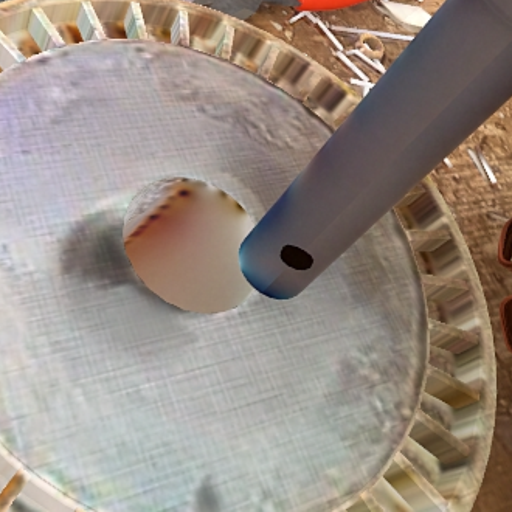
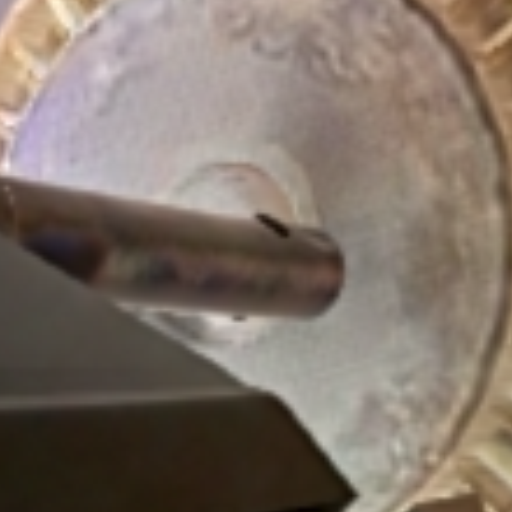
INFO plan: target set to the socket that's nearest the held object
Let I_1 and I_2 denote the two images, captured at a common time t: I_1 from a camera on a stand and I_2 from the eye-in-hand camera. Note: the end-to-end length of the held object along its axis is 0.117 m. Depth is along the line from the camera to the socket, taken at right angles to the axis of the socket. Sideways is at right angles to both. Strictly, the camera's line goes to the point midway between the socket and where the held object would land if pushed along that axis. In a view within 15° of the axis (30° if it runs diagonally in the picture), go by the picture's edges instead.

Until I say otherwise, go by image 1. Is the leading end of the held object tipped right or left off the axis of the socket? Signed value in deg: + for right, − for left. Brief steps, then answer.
Leading end at x=272, y=265
50 mm back along its center line: x=433, y=96
If it were straight, that would be at x=437, y=100
The difference has a component of 5.6 px left
At about 7.63 px/mm, that's 5.6 / 7.63 = 0.7 mm
Its back end leans asin(0.7 / 50) = 1° that way, so its leading end points right
So: 1
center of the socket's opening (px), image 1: x=195, y=241
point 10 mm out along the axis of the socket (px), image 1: x=216, y=214
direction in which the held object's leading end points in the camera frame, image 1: [-0.33, 0.58, 0.75]
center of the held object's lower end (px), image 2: x=305, y=273
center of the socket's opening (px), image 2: x=224, y=251
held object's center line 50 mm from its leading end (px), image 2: x=76, y=245
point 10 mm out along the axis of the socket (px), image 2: x=183, y=246
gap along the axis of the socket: 0.2 mm
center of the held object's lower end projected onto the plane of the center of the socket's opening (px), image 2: x=306, y=273
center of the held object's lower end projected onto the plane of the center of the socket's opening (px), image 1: x=271, y=265
